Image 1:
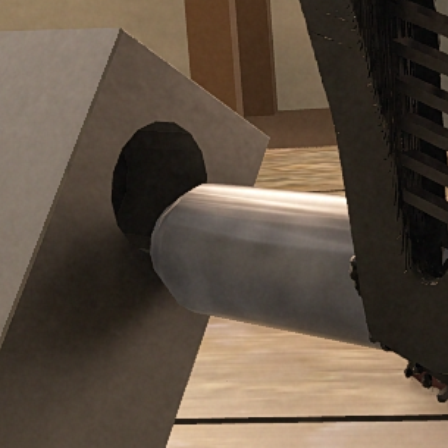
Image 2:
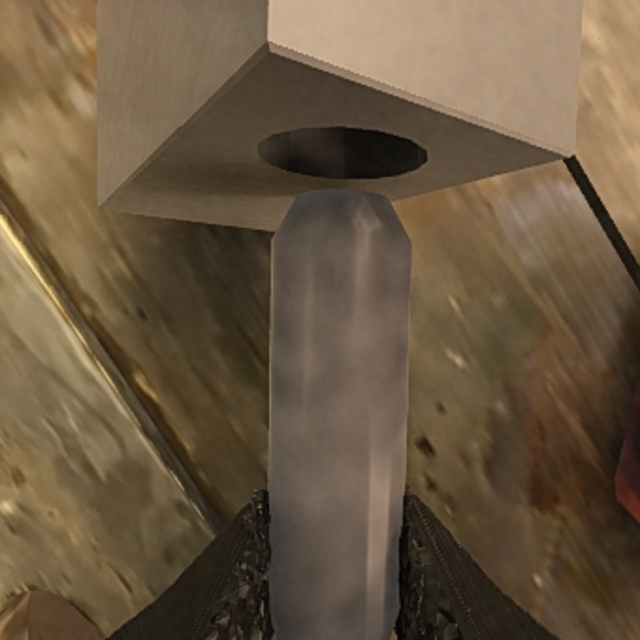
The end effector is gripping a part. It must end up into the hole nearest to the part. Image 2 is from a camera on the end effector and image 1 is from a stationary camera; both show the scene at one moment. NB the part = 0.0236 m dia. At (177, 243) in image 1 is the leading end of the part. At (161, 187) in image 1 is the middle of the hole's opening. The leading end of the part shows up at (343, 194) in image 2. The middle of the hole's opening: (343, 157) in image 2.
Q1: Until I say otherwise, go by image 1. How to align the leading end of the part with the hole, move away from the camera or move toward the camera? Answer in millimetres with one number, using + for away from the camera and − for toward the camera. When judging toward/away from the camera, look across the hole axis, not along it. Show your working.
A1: Image 1: leading end at (177, 243), hole at (161, 187)
Image 2: leading end at (343, 194), hole at (343, 157)
Let g be the gap along the axis, d the offset away from image 1's camera, and s the offset downward in image 1
s ≈ 10.1 mm
In image 1 it looks 4.1 mm out along the axis: 0.7 g + 0.71 d - 0.02 s = 4.1
In image 2 it looks 0.2 mm across the axis (right is positive): 0.96 d - 0.28 s = 0.2
Solving: g = 2.9 mm, d = 3.2 mm
=> -3.2

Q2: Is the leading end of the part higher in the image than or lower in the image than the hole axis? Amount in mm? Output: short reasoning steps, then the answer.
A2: Leading end at (177, 243), hole at (161, 187)
Gap along the axis ≈ 3.0 mm
Pushed straight in, it lands at (165, 241)
Its miss has a component of 53.3 px down in the image
Scale that way ≈ 5.3 px/mm
Offset = 53.3 / 5.3 = 10.1 mm
=> lower, 10.1 mm

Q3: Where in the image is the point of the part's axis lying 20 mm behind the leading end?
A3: (257, 254)

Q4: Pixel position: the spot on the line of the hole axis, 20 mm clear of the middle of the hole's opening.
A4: (240, 195)

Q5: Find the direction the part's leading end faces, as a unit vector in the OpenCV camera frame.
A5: [-0.75, -0.05, 0.66]

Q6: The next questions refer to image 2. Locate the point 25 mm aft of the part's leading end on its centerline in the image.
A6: (340, 341)

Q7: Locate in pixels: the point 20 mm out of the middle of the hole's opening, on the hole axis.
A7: (339, 293)

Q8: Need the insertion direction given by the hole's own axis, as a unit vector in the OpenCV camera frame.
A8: [0.03, -1.00, -0.06]

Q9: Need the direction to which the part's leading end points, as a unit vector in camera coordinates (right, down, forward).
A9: [0.02, -1.00, -0.06]

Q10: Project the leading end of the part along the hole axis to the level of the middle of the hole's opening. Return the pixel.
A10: (343, 176)
